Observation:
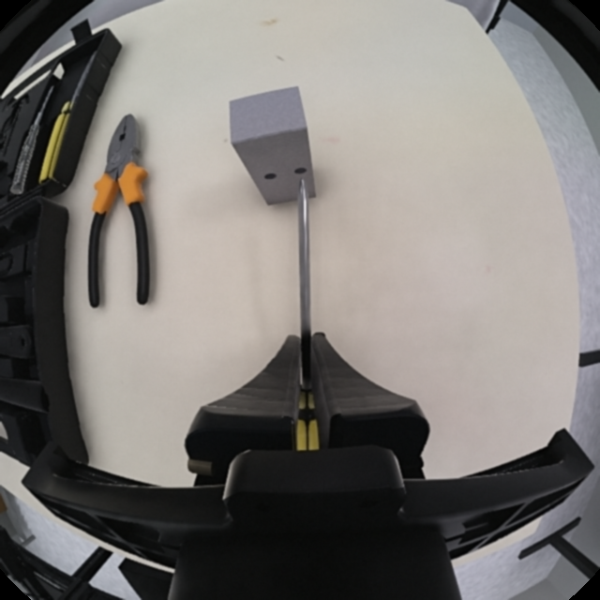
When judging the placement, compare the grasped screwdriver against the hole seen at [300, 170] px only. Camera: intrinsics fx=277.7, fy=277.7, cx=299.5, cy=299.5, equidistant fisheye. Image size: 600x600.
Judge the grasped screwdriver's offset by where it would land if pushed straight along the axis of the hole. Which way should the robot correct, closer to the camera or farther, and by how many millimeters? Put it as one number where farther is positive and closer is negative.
+9.3 mm
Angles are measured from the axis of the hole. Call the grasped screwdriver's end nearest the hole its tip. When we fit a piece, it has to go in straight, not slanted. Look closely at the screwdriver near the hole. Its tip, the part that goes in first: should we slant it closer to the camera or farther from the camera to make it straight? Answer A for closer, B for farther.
B
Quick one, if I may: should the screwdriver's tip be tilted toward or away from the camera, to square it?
Away
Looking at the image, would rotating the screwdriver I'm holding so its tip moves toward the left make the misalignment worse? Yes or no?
No
